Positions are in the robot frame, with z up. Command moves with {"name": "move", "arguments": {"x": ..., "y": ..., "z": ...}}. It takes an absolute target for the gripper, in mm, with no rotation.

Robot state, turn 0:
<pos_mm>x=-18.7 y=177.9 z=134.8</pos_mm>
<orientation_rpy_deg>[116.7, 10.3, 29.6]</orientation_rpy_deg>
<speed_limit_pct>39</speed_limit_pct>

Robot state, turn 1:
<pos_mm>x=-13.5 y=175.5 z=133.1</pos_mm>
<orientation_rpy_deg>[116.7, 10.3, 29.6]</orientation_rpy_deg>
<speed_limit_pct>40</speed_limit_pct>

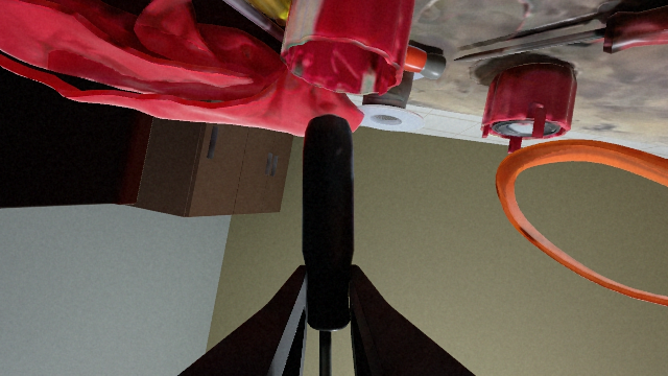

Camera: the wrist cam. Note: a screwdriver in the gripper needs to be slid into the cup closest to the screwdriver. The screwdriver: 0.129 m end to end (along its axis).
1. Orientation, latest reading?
[116.7, 10.3, 29.6]
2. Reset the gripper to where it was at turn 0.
{"name": "move", "arguments": {"x": -18.7, "y": 177.9, "z": 134.8}}
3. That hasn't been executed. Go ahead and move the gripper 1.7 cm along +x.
{"name": "move", "arguments": {"x": 3.5, "y": 175.5, "z": 133.1}}
